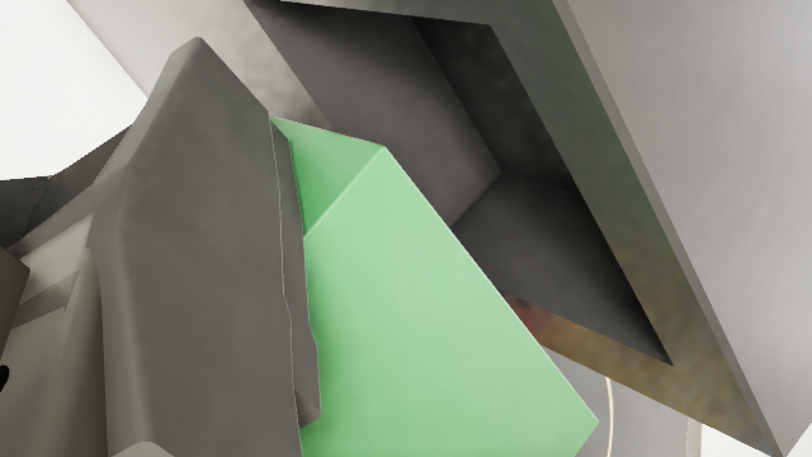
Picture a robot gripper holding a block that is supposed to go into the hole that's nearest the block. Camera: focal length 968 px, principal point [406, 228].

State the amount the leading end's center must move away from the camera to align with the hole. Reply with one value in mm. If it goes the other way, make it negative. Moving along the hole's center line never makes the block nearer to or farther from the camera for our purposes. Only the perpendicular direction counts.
-1
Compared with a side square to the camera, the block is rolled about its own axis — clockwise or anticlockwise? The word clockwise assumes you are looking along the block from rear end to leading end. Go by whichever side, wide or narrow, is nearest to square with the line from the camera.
Clockwise
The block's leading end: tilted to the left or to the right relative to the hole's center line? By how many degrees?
Left, 3.3°
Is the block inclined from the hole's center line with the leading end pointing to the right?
No
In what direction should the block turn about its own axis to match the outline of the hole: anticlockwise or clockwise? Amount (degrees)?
Clockwise, 0.9°
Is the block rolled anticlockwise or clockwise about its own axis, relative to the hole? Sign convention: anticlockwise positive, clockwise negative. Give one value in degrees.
0.9
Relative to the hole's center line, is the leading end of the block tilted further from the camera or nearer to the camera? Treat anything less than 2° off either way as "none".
none
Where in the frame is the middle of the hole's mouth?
[447, 173]
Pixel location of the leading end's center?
[380, 248]
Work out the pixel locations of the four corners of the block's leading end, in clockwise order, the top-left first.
[177, 89], [385, 143], [601, 421], [377, 309]
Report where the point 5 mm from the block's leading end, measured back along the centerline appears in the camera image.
[347, 287]
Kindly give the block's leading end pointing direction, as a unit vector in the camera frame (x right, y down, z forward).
[0.62, -0.74, 0.26]
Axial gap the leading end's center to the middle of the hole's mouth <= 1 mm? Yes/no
No
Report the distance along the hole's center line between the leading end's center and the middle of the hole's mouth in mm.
10 mm
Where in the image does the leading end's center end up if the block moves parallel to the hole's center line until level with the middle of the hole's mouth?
[447, 178]
